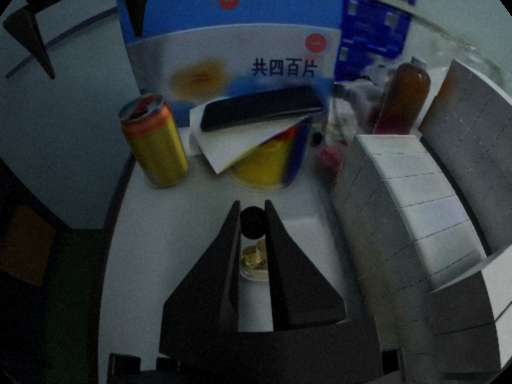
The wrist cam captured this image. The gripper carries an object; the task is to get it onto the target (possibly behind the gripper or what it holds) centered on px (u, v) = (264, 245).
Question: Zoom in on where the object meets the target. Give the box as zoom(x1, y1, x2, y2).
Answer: zoom(190, 180, 290, 280)
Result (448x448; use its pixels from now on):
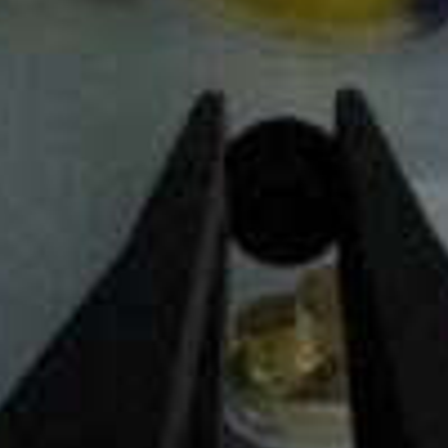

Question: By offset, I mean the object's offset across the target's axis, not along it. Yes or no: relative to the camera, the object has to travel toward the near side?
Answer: No

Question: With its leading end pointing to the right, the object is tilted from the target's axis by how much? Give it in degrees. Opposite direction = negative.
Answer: -0.3

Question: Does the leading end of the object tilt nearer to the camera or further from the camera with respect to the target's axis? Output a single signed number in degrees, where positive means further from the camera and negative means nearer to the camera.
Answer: -12.4
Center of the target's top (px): [332, 293]
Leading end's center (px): [285, 224]
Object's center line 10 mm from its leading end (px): [283, 175]
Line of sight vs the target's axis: 22.2 deg
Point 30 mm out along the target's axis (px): [336, 210]
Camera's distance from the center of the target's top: 15.8 cm
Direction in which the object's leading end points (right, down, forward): [0.01, 0.75, 0.66]
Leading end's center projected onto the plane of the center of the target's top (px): [290, 306]
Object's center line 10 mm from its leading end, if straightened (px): [283, 189]
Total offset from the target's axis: 7.3 mm
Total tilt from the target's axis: 12.4 deg
